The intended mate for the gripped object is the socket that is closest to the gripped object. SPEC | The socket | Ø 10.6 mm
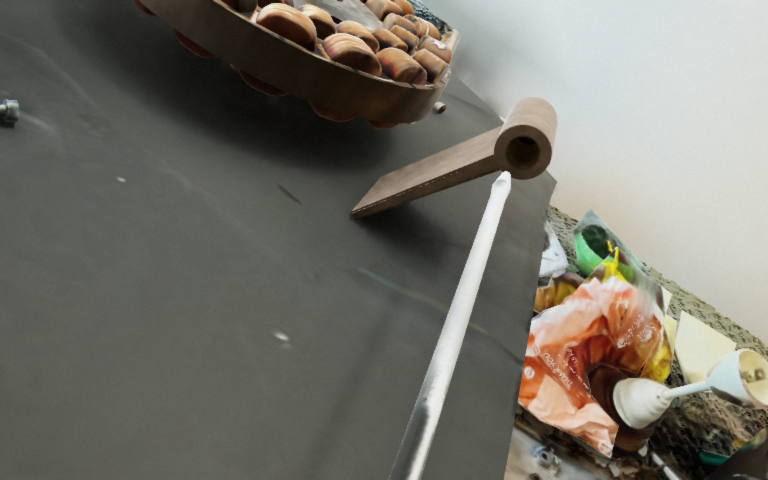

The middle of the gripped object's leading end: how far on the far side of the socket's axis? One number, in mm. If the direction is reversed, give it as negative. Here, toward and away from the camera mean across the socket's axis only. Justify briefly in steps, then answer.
Leading end at (506, 175), socket at (522, 152)
Gap along the axis ≈ 8.3 mm
Pushed straight in, it lands at (508, 168)
Its miss has a component of 18.6 px away from the camera
Scale that way ≈ 3.01 px/mm
Offset = 18.6 / 3.01 = 6.2 mm
=> 6.2

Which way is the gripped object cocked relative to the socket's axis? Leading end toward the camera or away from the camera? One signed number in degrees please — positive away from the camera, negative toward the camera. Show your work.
If it were straight, the gripped object would be seen about 19° from end-on
It's seen about 20° from end-on
Its rear end leans 20 - 19 = 1° away from the camera, so its leading end points toward the camera
=> -1

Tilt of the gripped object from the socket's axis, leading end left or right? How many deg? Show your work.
Leading end at (506, 175)
50 mm back along its center line: (484, 241)
If it were straight, that would be at (484, 237)
The difference has a component of 1.4 px right
At about 4.01 px/mm, that's 1.4 / 4.01 = 0.3 mm
Its rear end leans asin(0.3 / 50) = 0° that way
=> 0 degrees

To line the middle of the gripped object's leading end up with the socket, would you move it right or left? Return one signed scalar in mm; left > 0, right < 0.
-2.6
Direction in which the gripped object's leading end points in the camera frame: [0.26, -0.41, 0.88]
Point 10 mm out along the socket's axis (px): (519, 161)
